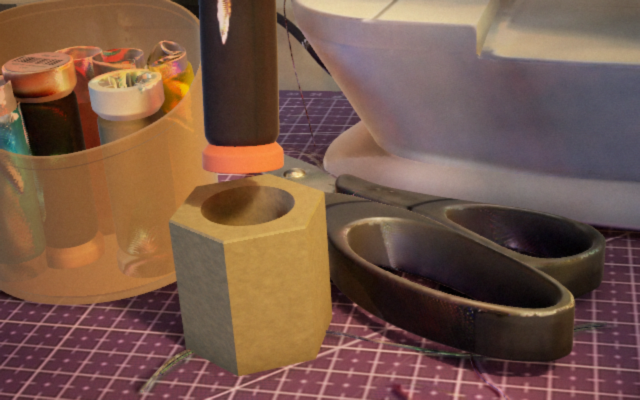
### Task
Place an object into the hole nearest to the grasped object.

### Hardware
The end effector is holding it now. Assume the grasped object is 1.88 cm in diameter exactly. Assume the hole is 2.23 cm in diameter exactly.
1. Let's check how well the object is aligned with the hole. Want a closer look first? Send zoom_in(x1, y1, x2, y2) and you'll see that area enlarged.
zoom_in(60, 0, 380, 320)
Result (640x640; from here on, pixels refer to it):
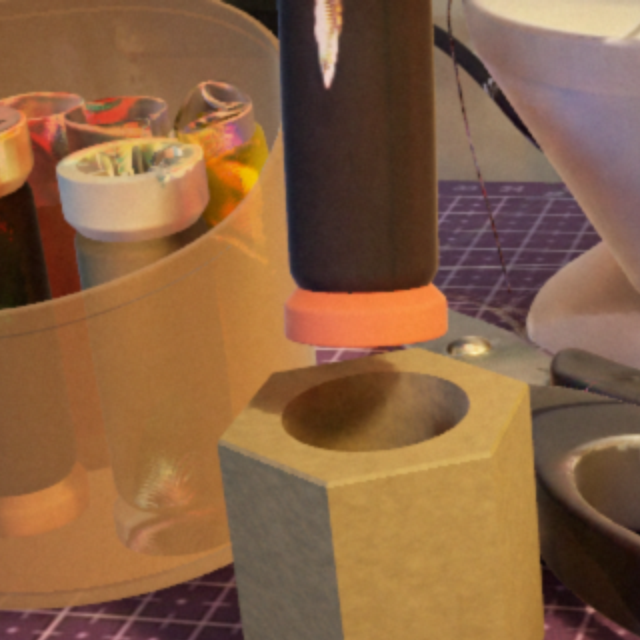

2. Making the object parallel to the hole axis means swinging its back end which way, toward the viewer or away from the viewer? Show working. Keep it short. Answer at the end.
If it were straight, the object would be seen about 68° from end-on
It's seen about 81° from end-on
Its back end leans 81 - 68 = 13° away from the viewer, so its bottom points toward the viewer
Answer: toward

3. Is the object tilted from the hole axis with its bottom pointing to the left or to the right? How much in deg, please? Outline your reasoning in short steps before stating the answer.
Bottom at [366, 334]
30 mm back along its center line: [357, 72]
If it were straight, that would be at [341, 82]
The difference has a component of 17.5 px to the right
At about 9.0 px/mm, that's 17.5 / 9.0 = 1.9 mm
Its back end leans asin(1.9 / 30) = 4° that way, so its bottom points to the left
Answer: left, 4°
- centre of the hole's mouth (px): [375, 409]
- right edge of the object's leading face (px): [447, 331]
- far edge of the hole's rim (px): [371, 372]
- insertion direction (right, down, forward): [0.06, 0.91, 0.42]

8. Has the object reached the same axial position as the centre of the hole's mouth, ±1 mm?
no
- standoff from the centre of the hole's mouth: 9.5 mm
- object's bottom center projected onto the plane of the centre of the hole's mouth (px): [373, 408]
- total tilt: 14°
